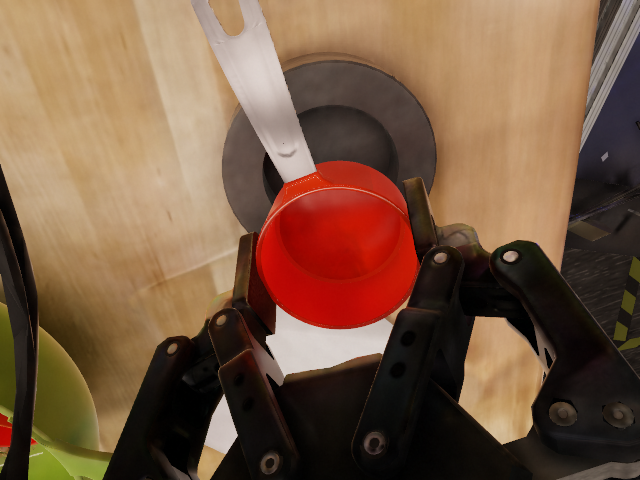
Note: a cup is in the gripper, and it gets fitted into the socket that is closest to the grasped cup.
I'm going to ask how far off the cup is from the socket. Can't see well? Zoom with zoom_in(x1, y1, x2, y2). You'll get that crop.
zoom_in(170, 40, 490, 360)
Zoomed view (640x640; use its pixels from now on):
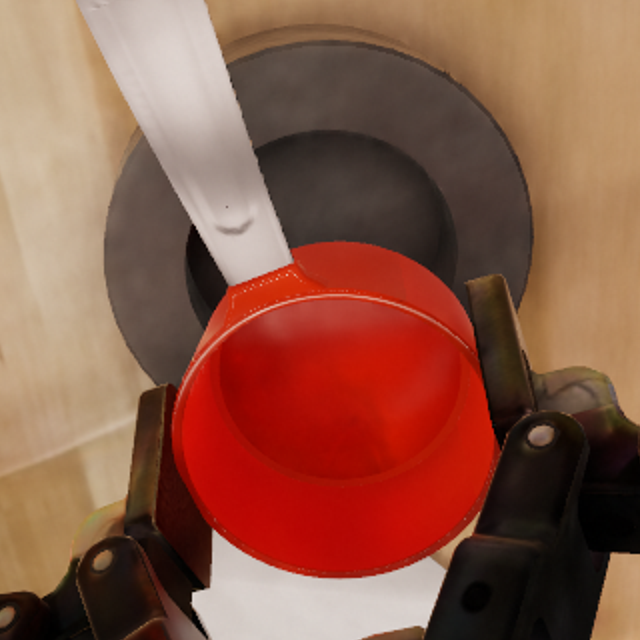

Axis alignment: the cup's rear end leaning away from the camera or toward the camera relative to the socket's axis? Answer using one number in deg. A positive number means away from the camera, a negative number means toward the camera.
-5

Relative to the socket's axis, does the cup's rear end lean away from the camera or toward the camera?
toward

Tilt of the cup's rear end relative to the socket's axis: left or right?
left

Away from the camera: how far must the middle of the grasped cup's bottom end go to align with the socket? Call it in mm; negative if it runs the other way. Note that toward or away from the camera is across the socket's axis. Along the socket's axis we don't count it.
-11.9

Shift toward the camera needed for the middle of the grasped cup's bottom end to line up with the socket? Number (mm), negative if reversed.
11.9

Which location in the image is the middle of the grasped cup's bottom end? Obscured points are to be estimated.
(339, 372)

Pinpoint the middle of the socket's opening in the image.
(322, 267)

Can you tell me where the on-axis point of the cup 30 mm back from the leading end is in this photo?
(336, 441)

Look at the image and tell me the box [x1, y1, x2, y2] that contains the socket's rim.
[184, 130, 457, 387]

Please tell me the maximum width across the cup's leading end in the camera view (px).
276 px

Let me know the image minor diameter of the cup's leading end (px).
249 px

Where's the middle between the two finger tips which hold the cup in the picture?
(329, 354)

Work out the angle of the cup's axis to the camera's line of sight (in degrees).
25 degrees

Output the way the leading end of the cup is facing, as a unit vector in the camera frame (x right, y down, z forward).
[0.05, -0.45, 0.89]

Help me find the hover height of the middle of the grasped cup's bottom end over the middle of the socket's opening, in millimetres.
29.1 mm

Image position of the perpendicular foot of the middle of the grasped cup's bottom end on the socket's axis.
(339, 320)

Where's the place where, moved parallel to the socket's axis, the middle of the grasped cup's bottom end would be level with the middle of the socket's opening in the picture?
(322, 315)
